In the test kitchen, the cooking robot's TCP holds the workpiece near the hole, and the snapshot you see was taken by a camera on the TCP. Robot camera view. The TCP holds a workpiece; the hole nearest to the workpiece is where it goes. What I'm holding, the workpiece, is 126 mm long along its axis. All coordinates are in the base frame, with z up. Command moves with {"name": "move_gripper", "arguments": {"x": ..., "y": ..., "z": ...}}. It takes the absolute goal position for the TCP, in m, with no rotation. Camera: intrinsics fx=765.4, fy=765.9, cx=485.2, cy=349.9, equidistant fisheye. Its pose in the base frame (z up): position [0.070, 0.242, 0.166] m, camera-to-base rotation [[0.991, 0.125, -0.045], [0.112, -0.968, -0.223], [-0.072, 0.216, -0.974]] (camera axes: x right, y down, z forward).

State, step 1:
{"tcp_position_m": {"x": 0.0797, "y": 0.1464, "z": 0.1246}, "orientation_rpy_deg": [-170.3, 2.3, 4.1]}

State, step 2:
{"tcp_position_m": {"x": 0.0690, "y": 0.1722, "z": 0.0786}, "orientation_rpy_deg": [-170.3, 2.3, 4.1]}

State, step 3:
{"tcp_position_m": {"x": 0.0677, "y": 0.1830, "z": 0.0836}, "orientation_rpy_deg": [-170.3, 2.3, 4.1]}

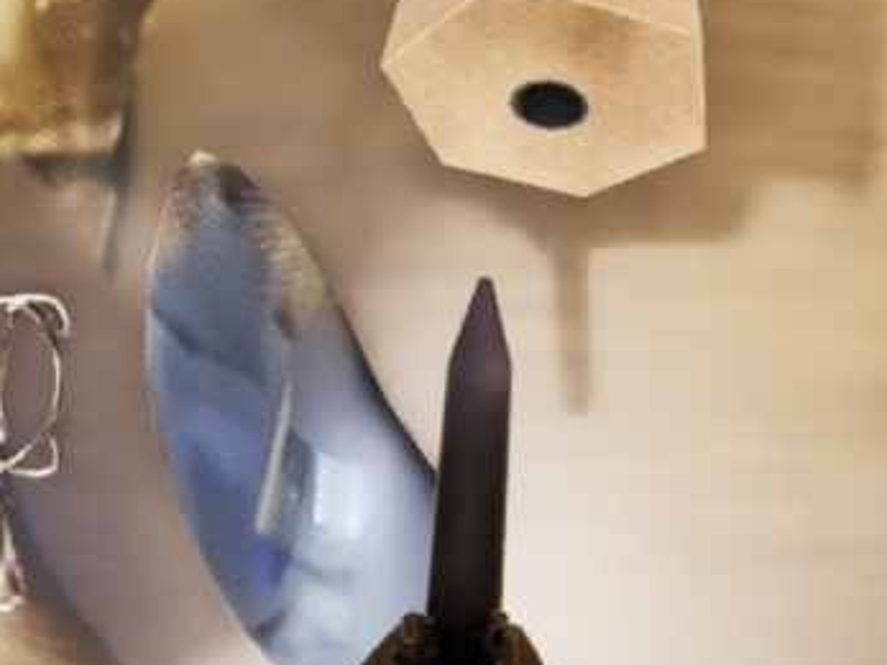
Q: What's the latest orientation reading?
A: [-170.3, 2.3, 4.1]
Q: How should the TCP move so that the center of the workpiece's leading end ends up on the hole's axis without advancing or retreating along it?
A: {"name": "move_gripper", "arguments": {"x": 0.0737, "y": 0.1830, "z": 0.0837}}
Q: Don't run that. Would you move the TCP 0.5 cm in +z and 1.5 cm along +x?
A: {"name": "move_gripper", "arguments": {"x": 0.0827, "y": 0.1830, "z": 0.0886}}
